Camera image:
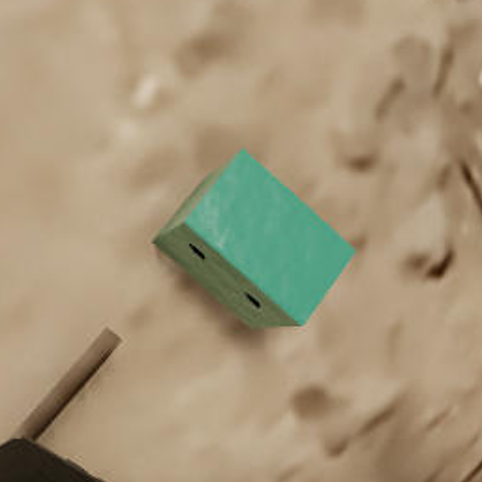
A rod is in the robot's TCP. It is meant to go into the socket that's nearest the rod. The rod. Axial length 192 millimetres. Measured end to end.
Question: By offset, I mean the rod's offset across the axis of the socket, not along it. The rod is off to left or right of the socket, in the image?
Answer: Left
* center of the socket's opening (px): [196, 251]
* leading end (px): [115, 335]
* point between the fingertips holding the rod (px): [47, 441]
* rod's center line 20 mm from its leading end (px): [48, 412]
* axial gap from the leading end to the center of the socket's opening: 23.6 mm
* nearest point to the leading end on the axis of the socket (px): [122, 341]
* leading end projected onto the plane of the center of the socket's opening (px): [190, 245]
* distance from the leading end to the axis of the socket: 1.7 mm
